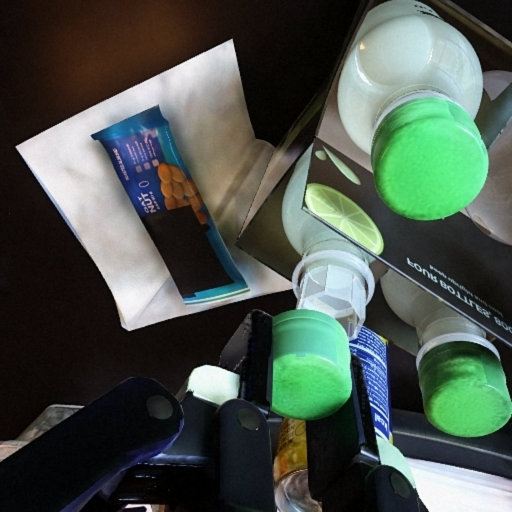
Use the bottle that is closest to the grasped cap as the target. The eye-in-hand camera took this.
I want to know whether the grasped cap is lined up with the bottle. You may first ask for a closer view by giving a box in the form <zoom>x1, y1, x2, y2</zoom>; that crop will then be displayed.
<zoom>240, 250, 460, 470</zoom>
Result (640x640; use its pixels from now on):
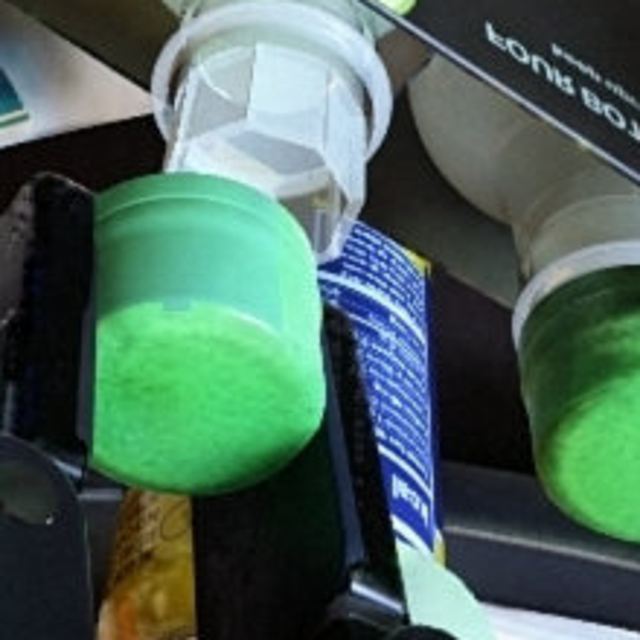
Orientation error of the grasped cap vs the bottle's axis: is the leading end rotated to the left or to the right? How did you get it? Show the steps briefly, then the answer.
Leading end at (183, 273)
10 mm back along its center line: (183, 347)
If it were straight, that would be at (171, 346)
The difference has a component of 12.5 px to the right
At about 10.83 px/mm, that's 12.5 / 10.83 = 1.2 mm
Its rear end leans asin(1.2 / 10) = 7° that way, so its leading end points to the left
So: left
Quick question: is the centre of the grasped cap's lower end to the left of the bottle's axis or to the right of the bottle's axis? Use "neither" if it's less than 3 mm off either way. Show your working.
Leading end at (183, 273), bottle at (257, 202)
Gap along the axis ≈ 6.7 mm
Pushed straight on, it lands at (190, 229)
Its miss has a component of 62.8 px to the left
Scale that way ≈ 9.93 px/mm
Offset = 62.8 / 9.93 = 6.3 mm
So: left
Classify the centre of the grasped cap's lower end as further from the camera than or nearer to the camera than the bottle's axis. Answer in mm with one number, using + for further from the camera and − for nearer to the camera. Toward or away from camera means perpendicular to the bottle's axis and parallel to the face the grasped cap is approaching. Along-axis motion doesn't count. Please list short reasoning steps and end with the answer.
Leading end at (183, 273), bottle at (257, 202)
Gap along the axis ≈ 6.7 mm
Pushed straight on, it lands at (190, 229)
Its miss has a component of 37.0 px further from the camera
Scale that way ≈ 7.58 px/mm
Offset = 37.0 / 7.58 = 4.9 mm
So: 4.9
